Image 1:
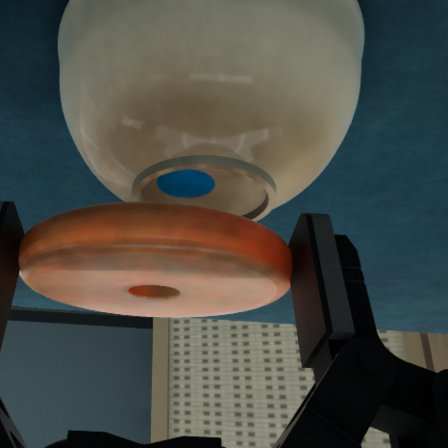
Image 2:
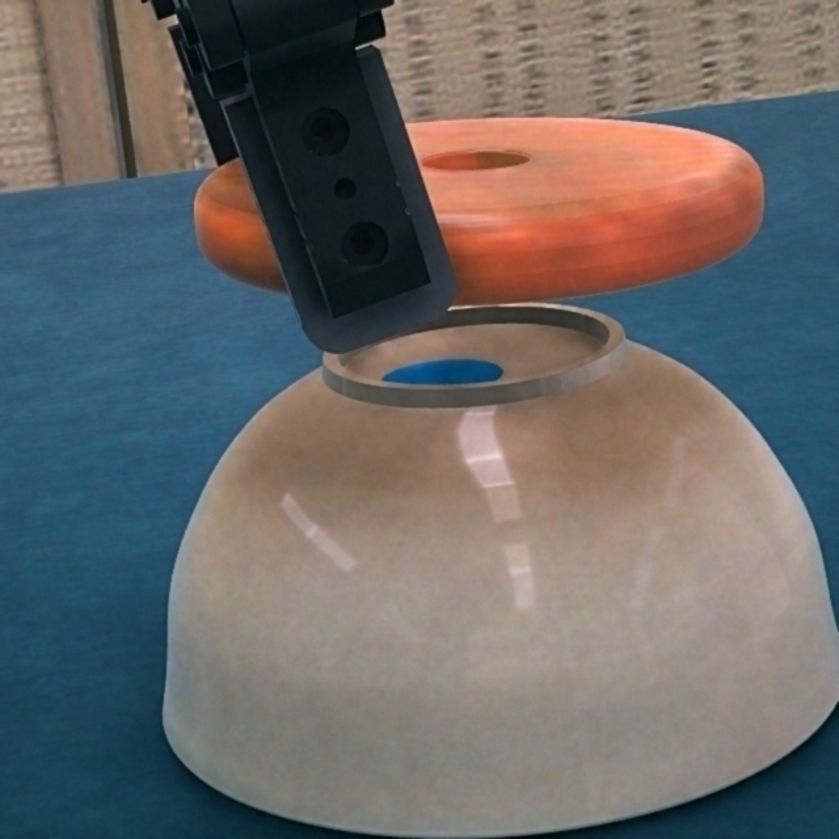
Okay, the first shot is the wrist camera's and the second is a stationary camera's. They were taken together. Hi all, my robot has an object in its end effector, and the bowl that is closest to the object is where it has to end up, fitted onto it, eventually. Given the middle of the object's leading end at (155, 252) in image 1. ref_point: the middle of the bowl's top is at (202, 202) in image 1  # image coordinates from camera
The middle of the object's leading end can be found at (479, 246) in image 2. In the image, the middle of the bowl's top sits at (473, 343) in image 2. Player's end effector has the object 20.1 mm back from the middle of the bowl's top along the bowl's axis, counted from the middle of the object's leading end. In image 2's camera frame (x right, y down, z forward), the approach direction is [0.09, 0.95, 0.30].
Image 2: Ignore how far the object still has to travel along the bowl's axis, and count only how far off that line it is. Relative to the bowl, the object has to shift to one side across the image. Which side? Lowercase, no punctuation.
left

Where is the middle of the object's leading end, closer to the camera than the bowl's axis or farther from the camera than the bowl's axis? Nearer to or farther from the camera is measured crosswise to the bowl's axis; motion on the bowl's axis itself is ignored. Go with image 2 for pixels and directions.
Closer

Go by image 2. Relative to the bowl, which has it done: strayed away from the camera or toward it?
toward

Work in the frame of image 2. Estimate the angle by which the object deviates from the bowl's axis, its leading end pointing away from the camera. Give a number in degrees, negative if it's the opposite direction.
-1

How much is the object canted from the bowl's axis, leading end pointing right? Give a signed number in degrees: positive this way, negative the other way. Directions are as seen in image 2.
-2

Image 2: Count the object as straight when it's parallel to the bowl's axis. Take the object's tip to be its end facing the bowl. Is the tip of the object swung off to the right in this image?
No.
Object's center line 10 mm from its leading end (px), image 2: (477, 183)
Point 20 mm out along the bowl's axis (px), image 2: (463, 226)
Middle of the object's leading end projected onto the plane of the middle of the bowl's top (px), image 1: (159, 199)
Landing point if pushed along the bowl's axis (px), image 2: (490, 368)
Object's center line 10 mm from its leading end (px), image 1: (154, 281)
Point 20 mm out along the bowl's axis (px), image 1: (201, 255)

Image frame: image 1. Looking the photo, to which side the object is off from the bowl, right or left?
Left

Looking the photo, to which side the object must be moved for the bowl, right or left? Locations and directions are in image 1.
Right
